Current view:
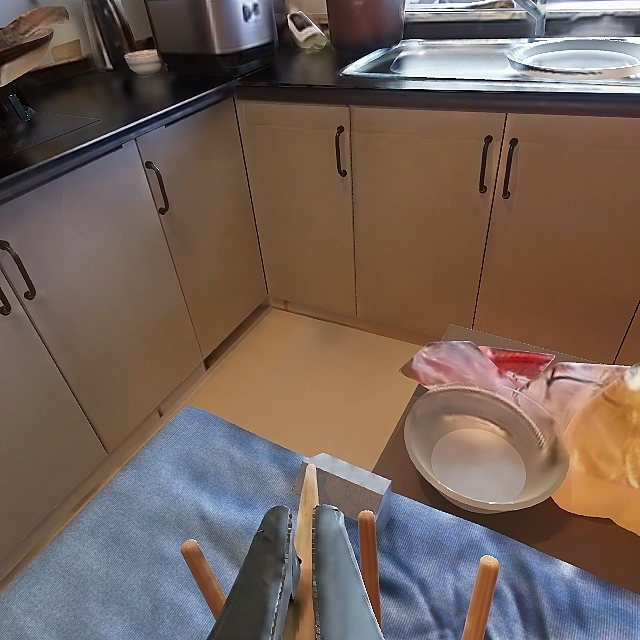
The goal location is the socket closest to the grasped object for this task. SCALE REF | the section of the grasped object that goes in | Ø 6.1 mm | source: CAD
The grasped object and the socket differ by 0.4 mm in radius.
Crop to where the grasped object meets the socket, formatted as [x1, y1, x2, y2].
[260, 410, 360, 510]
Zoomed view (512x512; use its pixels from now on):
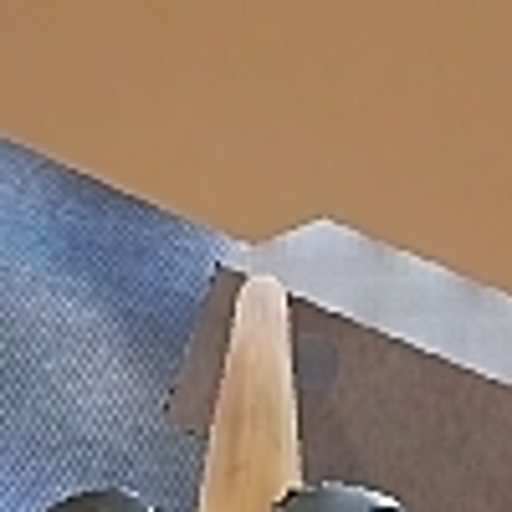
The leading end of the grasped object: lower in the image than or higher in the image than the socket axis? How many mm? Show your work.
Leading end at (262, 298), socket at (312, 361)
Gap along the axis ≈ 9.2 mm
Pushed straight in, it lands at (280, 289)
Its miss has a component of 70.8 px toward the top of the picture
Scale that way ≈ 8.5 px/mm
Offset = 70.8 / 8.5 = 8.3 mm
Answer: Higher, 8.3 mm
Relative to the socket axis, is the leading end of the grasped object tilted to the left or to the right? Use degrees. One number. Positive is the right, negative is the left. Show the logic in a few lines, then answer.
Leading end at (262, 298)
50 mm back along its center line: (259, 360)
If it were straight, that would be at (142, 356)
The difference has a component of 113.6 px to the right
At about 9.67 px/mm, that's 113.6 / 9.67 = 11.7 mm
Its rear end leans asin(11.7 / 50) = 14° that way, so its leading end points to the left
Answer: -14
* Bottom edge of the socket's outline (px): (312, 391)
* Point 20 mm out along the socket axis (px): (273, 386)
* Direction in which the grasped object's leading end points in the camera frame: [-0.01, 0.18, 0.98]
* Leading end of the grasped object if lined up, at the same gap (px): (294, 372)
